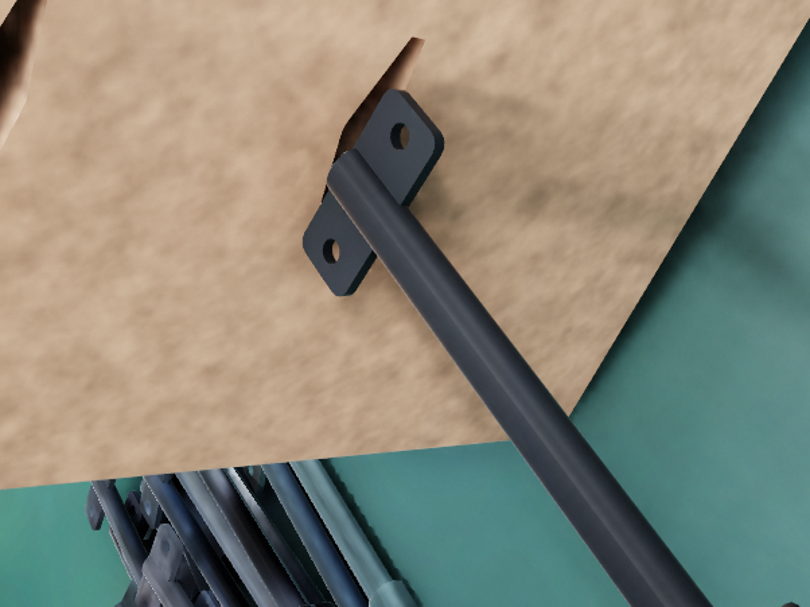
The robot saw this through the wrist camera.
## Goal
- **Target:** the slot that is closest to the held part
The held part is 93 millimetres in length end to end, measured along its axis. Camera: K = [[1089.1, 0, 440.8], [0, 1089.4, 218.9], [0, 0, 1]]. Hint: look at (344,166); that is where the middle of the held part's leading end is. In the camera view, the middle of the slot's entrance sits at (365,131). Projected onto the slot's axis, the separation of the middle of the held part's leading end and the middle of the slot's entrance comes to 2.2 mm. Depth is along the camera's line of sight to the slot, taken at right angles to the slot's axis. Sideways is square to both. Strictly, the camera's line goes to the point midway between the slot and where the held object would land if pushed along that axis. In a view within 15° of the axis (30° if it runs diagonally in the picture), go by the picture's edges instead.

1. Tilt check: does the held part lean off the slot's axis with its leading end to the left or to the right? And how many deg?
left, 4°
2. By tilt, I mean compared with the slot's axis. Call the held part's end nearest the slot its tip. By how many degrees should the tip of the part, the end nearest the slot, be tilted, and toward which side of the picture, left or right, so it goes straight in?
4° to the right
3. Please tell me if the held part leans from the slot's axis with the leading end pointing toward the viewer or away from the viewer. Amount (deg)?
toward, 12°
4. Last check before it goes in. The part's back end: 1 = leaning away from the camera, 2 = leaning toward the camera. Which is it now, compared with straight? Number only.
1
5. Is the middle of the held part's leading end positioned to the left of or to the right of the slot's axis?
left
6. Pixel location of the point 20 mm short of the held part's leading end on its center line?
(474,341)
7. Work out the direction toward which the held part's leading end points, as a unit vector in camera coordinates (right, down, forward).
[-0.54, -0.69, 0.49]
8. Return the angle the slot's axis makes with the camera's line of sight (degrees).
42°
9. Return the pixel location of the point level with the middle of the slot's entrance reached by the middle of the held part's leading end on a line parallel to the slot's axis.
(335,152)
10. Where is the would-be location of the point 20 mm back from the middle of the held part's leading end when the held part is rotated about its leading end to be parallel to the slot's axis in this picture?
(443,326)
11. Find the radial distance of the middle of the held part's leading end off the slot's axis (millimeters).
3.1 mm
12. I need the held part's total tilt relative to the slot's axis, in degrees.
13°
